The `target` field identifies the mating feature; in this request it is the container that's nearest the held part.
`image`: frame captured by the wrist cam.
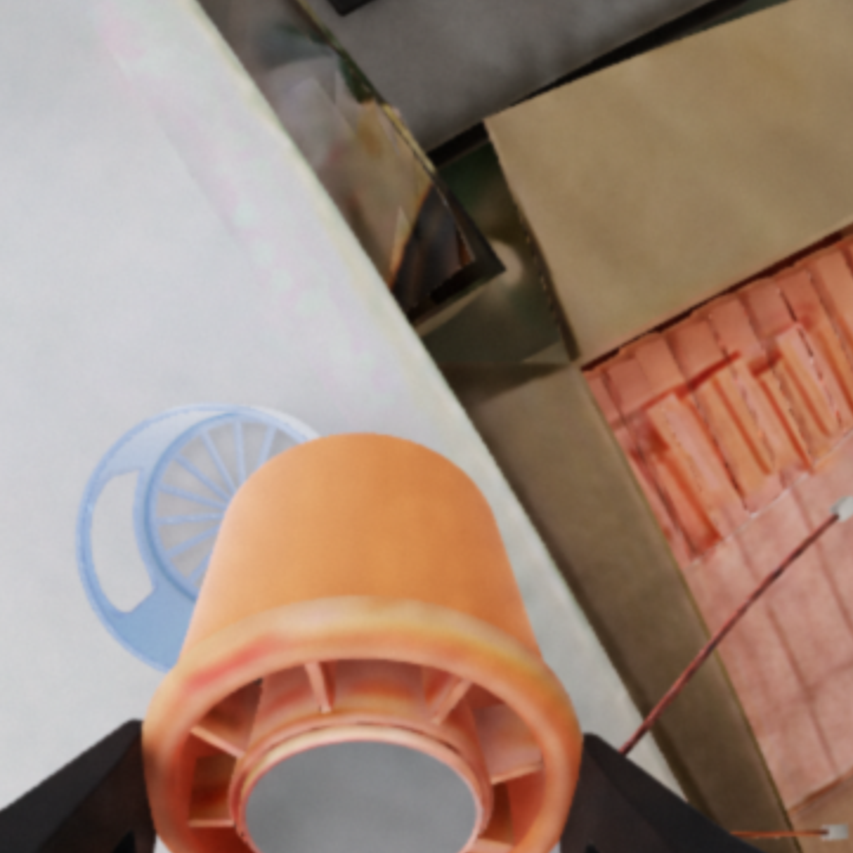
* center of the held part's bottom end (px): (359, 560)
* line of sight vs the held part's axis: 33 degrees

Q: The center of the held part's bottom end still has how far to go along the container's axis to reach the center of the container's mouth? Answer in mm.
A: Hard to tell when looking along the axis: about 4 to 23 mm. A look from the side would help.
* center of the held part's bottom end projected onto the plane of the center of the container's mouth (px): (359, 544)
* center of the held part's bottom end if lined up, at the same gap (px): (195, 562)

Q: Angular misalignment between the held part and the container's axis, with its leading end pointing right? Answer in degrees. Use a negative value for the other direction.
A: 0

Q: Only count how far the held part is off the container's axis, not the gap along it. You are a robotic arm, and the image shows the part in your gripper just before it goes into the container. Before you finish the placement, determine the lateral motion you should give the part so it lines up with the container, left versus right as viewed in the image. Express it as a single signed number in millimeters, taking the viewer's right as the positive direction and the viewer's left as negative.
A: -28.8 mm

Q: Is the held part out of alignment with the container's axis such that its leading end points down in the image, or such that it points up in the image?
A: up

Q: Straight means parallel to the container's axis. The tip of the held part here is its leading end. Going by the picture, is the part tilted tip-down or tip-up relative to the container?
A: tip-up
